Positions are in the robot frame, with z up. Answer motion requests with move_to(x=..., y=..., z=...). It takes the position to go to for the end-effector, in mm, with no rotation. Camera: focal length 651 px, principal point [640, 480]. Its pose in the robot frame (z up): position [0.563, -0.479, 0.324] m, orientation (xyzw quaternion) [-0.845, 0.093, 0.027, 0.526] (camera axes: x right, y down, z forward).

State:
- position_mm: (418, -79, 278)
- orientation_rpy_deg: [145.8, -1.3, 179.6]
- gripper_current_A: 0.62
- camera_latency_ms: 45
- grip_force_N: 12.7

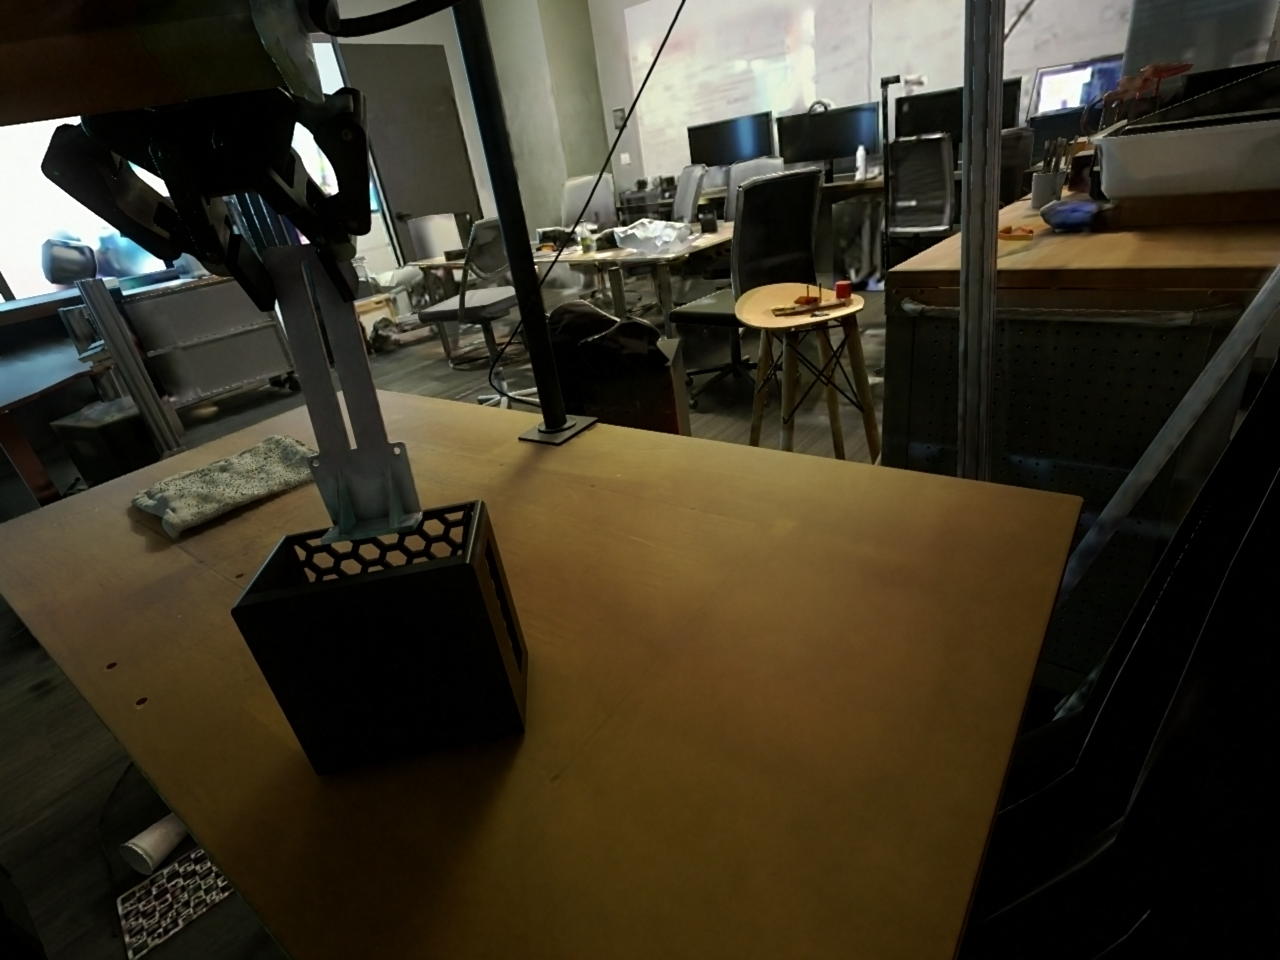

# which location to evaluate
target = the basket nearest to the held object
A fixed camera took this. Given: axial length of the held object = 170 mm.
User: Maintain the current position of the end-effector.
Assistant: move_to(x=418, y=-79, z=278)
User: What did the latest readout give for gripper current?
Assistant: 0.62 A
